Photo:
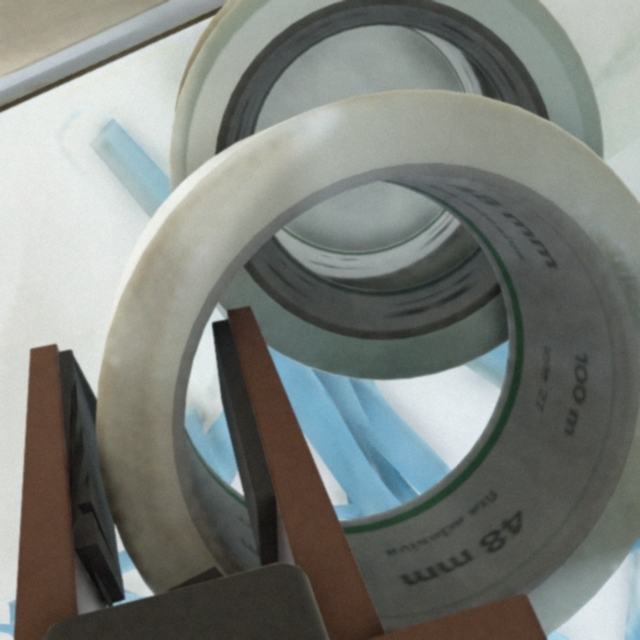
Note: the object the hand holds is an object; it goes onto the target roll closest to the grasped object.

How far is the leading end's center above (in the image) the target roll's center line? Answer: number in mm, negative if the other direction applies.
-38.5
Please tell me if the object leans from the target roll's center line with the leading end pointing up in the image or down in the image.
Down
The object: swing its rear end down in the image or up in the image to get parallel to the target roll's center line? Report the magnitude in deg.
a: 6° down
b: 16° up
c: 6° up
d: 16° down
a
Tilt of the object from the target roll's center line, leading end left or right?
Left
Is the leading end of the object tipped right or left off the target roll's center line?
Left
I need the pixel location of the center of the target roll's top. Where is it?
(381, 178)
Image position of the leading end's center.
(349, 356)
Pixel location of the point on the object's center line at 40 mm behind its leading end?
(410, 405)
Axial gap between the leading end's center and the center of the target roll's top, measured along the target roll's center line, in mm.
Hard to tell when looking along the axis: probably 5 to 24 mm. A side view would help.
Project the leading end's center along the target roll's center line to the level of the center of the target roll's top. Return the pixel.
(351, 330)
